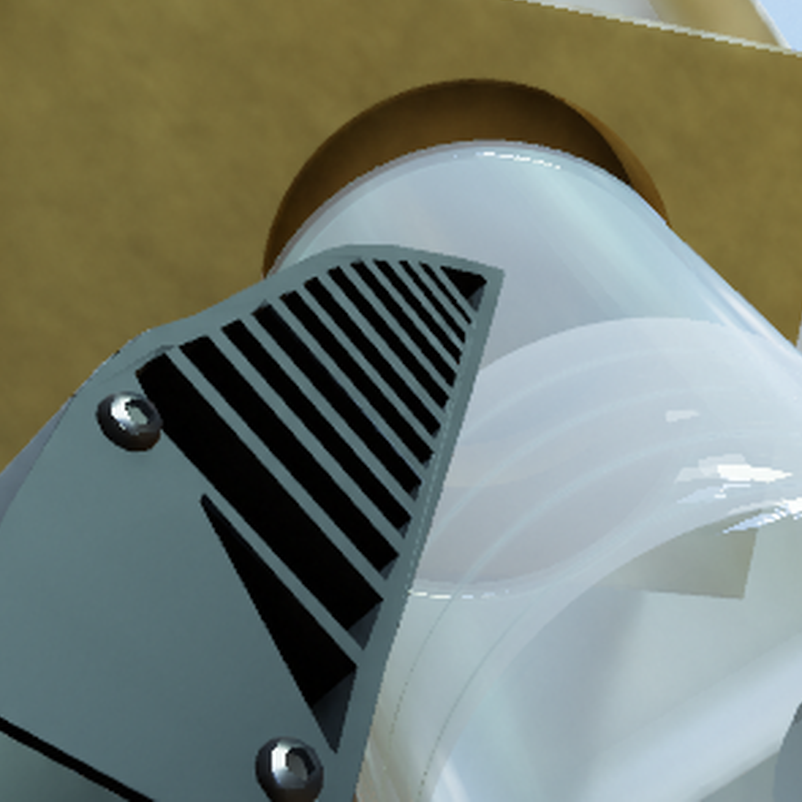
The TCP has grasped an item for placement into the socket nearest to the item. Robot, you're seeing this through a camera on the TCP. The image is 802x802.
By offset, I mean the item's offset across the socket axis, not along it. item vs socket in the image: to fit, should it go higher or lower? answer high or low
high
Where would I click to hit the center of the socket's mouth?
[476, 287]
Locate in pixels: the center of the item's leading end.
[485, 373]
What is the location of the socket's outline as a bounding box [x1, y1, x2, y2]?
[261, 79, 677, 486]
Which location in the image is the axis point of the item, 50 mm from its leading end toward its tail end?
[556, 488]
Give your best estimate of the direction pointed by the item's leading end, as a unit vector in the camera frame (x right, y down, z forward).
[-0.27, -0.15, 0.95]
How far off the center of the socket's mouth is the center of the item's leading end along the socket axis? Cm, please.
Can't tell exactly when looking along the axis: probably 2.90 to 5.40 cm. A look from the side would settle it.
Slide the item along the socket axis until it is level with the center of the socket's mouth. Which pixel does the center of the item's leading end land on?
[458, 322]
